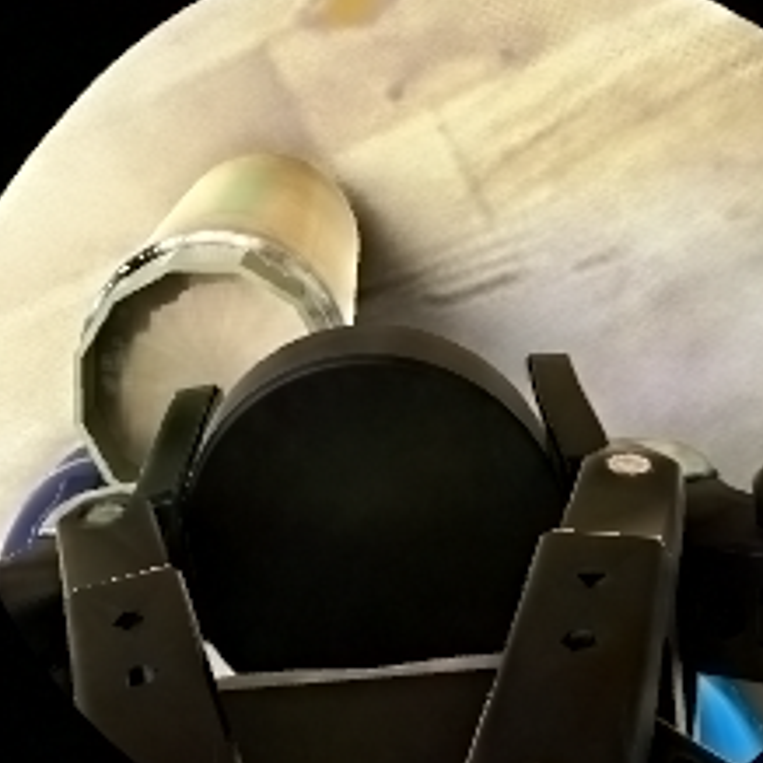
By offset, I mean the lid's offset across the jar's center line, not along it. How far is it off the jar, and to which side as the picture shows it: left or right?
28 mm to the right
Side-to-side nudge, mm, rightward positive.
-28 mm
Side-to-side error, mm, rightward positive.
28 mm
